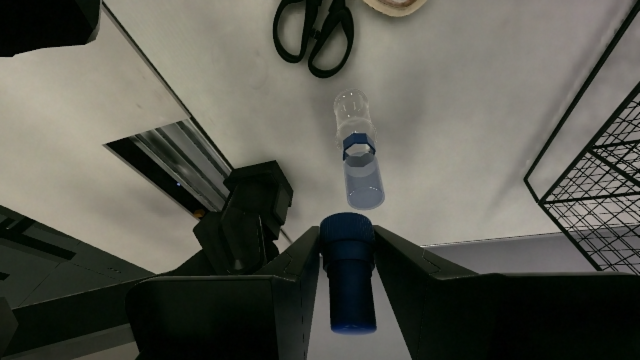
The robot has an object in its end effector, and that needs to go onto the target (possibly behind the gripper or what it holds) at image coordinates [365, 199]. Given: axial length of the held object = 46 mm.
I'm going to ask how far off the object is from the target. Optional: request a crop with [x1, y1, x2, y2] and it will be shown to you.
[230, 150, 440, 360]
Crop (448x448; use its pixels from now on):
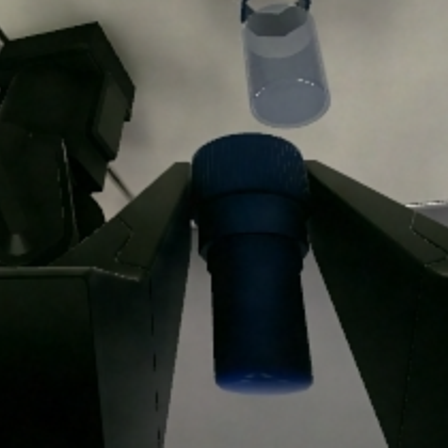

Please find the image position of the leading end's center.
(246, 164)

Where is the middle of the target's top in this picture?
(289, 106)

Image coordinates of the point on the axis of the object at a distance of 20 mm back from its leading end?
(252, 244)

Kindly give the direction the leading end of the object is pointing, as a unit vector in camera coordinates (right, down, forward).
[0.02, -0.72, 0.70]

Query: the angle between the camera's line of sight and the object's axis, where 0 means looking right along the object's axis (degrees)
59

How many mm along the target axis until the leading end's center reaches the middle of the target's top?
12 mm

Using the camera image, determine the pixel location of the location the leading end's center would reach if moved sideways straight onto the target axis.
(296, 144)

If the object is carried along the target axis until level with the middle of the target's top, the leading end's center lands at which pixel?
(244, 126)

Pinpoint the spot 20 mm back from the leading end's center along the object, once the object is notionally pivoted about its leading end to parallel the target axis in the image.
(251, 244)

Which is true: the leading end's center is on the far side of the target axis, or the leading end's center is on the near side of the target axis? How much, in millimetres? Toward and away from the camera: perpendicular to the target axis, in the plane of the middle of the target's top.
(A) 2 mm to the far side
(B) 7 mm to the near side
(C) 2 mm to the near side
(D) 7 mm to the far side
D

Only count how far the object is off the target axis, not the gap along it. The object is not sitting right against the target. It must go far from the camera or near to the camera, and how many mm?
Near to the camera, by 7 mm.
